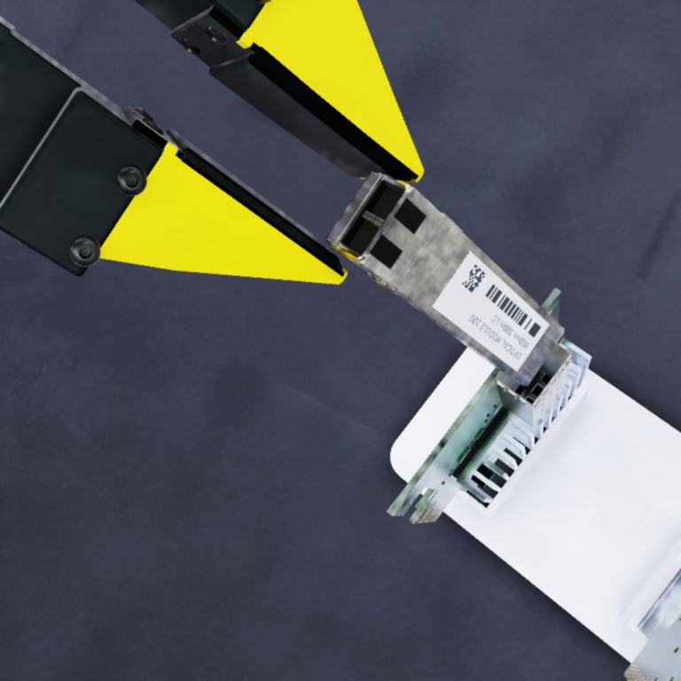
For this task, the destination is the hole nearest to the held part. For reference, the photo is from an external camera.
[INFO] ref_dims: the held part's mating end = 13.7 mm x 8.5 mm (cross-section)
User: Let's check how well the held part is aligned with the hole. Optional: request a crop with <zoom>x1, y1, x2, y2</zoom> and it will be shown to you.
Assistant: <zoom>341, 170, 681, 510</zoom>
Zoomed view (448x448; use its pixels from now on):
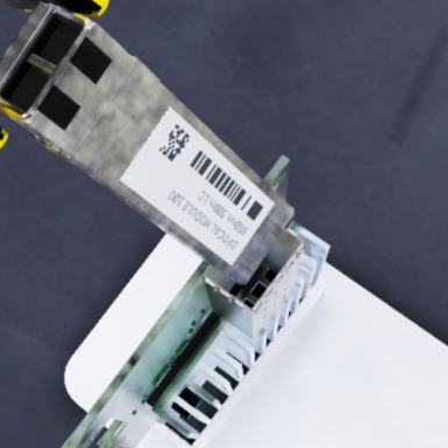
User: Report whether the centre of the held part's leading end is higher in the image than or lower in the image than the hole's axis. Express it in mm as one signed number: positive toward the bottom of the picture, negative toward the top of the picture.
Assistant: 0
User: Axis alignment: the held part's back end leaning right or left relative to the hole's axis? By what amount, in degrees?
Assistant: 23 deg left
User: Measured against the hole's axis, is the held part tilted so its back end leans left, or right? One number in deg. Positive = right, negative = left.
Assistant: -23
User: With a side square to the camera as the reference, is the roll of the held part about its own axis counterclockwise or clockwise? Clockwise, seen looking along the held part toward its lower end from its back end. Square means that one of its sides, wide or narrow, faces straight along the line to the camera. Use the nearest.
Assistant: Counterclockwise
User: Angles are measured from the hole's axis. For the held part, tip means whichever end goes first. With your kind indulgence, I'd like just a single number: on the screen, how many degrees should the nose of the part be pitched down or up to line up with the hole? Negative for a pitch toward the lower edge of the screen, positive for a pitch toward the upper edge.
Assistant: +12°
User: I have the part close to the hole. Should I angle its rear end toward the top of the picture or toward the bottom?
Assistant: Bottom
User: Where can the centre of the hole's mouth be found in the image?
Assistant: [252, 258]
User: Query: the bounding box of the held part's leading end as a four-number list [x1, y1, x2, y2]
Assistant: [204, 188, 298, 288]
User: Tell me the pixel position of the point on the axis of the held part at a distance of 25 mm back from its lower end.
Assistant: [171, 171]
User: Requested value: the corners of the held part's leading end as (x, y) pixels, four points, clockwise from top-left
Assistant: [255, 188], [298, 211], [245, 288], [204, 262]
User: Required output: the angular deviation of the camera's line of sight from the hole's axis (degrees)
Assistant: 10
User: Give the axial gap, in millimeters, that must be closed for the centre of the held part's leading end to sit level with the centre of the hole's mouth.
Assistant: Unclear when looking along the axis: roughly 14 to 33 mm. A look from the side would help.
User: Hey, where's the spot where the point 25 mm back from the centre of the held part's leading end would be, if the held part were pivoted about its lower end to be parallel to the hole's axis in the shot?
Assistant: [249, 201]
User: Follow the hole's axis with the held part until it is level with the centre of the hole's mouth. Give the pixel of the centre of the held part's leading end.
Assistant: [250, 258]
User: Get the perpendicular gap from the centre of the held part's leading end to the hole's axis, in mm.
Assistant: 0
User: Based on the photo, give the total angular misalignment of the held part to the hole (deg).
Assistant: 26
